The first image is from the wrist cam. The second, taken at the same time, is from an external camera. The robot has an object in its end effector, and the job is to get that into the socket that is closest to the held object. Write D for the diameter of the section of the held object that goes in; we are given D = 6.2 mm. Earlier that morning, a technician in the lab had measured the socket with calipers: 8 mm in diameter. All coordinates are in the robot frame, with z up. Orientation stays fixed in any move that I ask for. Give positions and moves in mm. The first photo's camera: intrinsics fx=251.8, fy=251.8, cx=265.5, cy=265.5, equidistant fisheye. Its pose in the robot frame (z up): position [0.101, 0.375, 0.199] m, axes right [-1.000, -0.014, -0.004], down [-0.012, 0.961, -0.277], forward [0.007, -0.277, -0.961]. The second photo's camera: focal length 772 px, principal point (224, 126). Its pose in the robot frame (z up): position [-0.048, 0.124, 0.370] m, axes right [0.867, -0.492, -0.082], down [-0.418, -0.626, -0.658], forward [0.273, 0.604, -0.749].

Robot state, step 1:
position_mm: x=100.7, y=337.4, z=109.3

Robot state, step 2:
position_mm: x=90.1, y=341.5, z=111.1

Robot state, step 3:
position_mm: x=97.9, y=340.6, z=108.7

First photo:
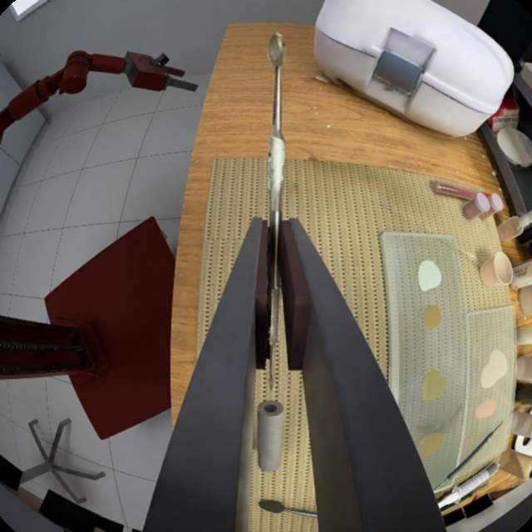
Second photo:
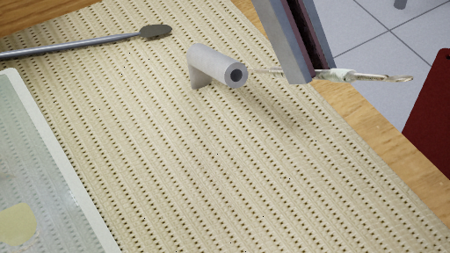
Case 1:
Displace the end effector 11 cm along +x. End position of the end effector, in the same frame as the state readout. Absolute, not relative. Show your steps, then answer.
Now at x=97.9, y=340.6, z=108.7
Move by x=110.0, y=0.0, z=0.0
x: 97.9 + 110.0 = 207.9
y: 340.6 + 0.0 = 340.6
z: 108.7 + 0.0 = 108.7
Answer: x=207.9, y=340.6, z=108.7
